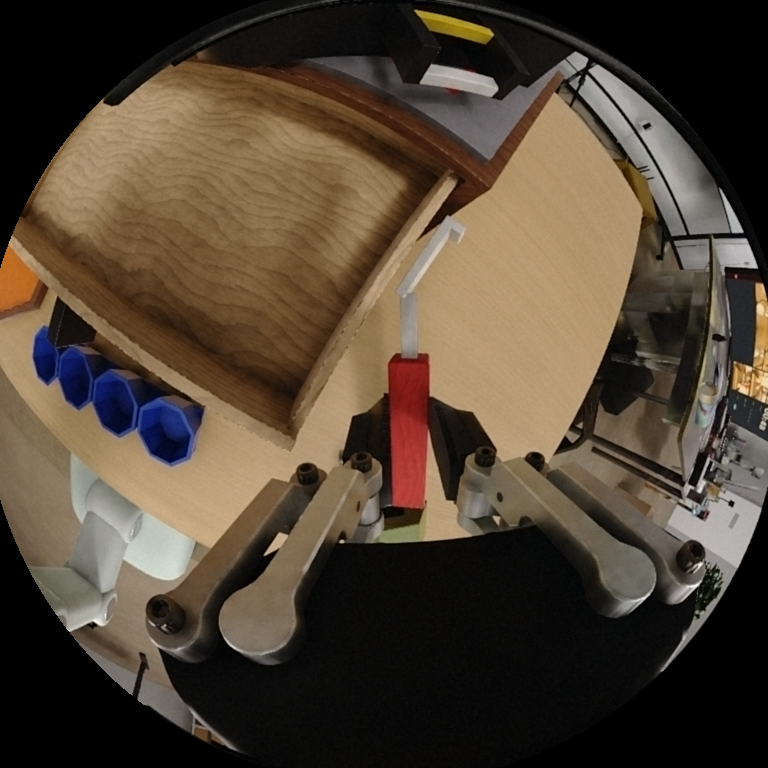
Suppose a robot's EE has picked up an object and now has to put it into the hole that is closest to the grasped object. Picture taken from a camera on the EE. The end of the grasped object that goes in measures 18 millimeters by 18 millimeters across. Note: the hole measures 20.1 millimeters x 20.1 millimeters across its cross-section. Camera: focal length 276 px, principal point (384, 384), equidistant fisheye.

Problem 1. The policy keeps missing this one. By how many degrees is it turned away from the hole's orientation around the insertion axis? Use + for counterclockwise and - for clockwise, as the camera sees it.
-22°
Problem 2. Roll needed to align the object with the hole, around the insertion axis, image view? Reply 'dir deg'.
ccw 22
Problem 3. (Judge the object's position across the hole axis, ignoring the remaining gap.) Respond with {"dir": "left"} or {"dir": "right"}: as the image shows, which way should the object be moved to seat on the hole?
{"dir": "left"}
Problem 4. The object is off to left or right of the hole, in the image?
Right
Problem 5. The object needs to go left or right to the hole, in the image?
Left
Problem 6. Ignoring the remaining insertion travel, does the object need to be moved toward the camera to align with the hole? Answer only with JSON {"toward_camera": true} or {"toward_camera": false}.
{"toward_camera": false}
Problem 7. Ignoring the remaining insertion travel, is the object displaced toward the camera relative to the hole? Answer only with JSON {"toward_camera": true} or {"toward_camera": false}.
{"toward_camera": true}
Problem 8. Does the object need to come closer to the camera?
No.
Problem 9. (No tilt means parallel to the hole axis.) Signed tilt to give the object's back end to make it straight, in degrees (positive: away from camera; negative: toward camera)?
+6°
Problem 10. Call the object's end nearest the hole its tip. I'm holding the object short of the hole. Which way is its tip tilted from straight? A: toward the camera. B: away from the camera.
B
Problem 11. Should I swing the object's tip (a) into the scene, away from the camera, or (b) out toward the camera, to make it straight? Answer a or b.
b
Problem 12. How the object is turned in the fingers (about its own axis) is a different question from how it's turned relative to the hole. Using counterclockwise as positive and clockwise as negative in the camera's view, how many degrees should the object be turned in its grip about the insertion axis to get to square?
+10°
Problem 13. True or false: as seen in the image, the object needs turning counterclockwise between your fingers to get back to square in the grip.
True
